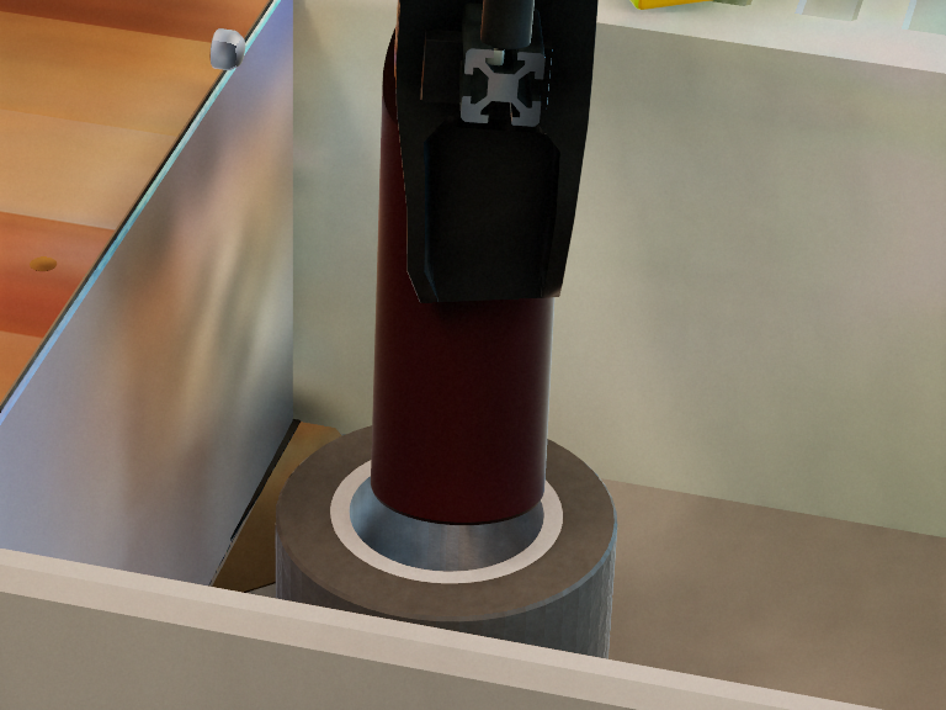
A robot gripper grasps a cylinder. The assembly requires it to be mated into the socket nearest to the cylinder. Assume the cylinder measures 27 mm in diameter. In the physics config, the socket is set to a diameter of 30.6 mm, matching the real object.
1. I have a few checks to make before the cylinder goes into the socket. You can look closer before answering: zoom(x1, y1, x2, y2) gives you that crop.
zoom(260, 220, 690, 650)
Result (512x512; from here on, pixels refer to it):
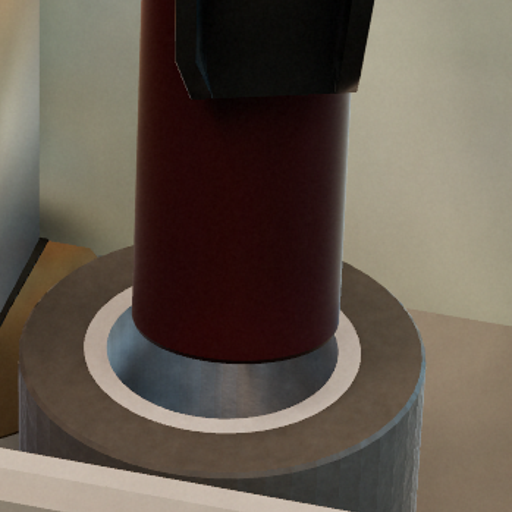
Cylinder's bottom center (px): (235, 321)
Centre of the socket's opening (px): (222, 348)
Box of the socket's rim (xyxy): [106, 281, 338, 419]
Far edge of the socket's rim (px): (224, 281)
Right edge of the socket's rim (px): (338, 352)
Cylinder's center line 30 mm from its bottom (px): (244, 107)
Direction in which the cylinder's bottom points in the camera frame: [-0.04, 0.92, 0.38]
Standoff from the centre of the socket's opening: 7 mm
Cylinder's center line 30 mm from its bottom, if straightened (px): (242, 128)
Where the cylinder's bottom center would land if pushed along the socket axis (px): (233, 364)
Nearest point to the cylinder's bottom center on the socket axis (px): (223, 305)
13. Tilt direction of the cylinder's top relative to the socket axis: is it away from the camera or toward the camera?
Away
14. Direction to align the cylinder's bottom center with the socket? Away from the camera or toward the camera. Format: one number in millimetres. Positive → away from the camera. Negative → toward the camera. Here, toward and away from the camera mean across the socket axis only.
4
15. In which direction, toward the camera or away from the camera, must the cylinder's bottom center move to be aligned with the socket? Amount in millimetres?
Away, 4 mm
